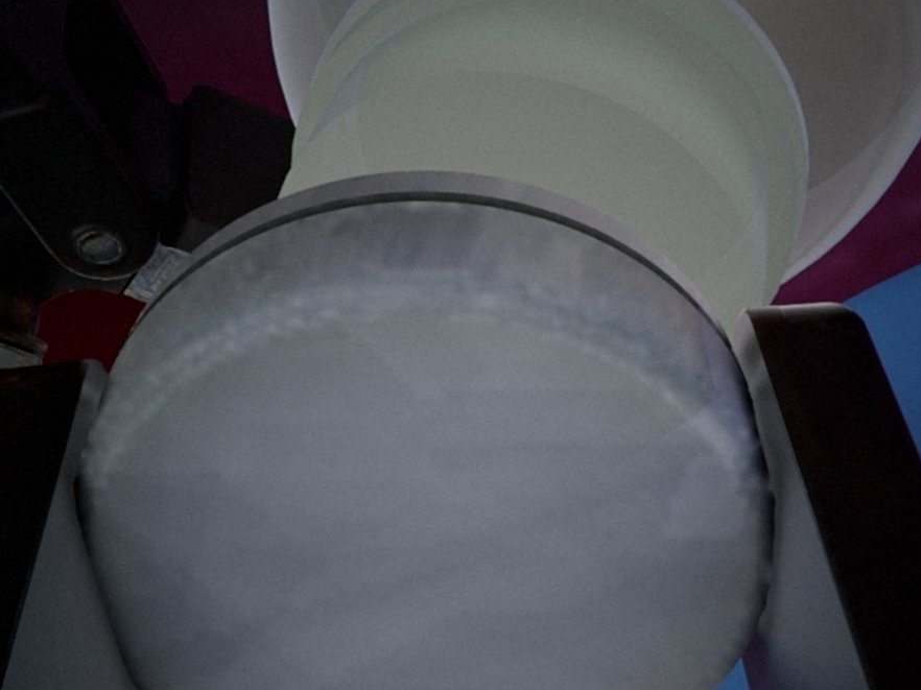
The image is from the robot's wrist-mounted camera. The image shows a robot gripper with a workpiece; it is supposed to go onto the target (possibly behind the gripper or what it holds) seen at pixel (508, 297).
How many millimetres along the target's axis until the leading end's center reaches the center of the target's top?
16.8 mm
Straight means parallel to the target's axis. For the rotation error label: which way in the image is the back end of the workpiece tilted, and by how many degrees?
Right, 10°
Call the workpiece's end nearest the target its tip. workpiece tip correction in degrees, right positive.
10
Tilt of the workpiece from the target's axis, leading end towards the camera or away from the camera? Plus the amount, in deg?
Away, 9°
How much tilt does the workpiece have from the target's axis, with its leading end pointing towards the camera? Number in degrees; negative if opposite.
-9
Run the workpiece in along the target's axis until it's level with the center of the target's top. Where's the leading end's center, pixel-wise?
(484, 294)
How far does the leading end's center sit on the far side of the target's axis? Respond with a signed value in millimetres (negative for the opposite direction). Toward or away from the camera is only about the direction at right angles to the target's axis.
0.5
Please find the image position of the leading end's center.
(430, 458)
